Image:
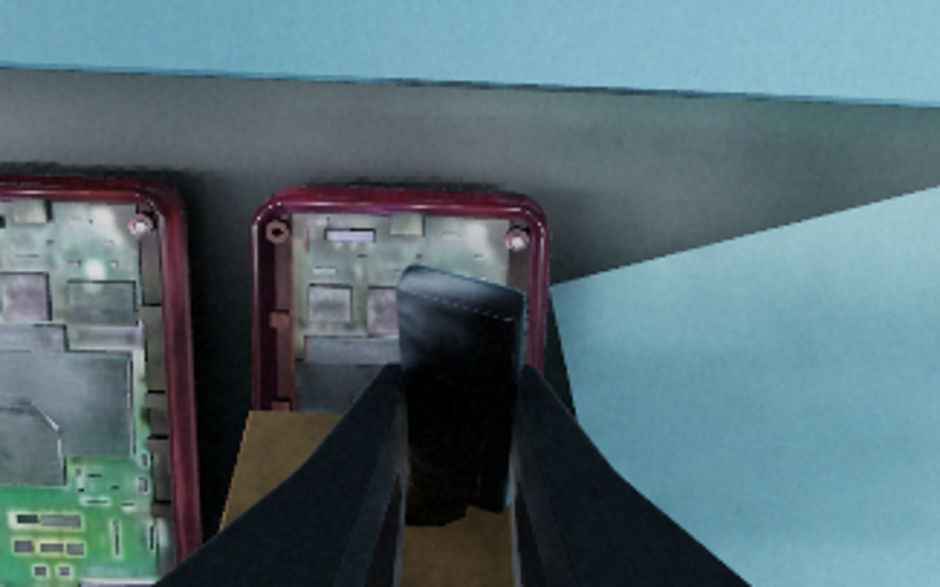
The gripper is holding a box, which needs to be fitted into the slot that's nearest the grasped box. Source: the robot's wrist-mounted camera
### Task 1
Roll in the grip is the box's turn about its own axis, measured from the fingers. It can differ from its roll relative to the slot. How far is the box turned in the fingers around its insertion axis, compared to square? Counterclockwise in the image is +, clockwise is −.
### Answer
-19°

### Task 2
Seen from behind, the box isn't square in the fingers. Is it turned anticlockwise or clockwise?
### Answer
clockwise

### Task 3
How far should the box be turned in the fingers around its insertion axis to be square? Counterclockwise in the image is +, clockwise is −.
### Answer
19°

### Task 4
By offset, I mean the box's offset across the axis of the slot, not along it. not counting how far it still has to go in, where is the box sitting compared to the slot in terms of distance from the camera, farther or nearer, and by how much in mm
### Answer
nearer, 0.8 mm

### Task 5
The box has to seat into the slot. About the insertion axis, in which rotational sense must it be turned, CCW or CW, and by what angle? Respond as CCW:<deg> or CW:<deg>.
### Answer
CCW:18

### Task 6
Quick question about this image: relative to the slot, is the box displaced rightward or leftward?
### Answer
It's displaced rightward.

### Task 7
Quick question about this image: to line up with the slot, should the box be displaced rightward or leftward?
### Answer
It should be displaced leftward.
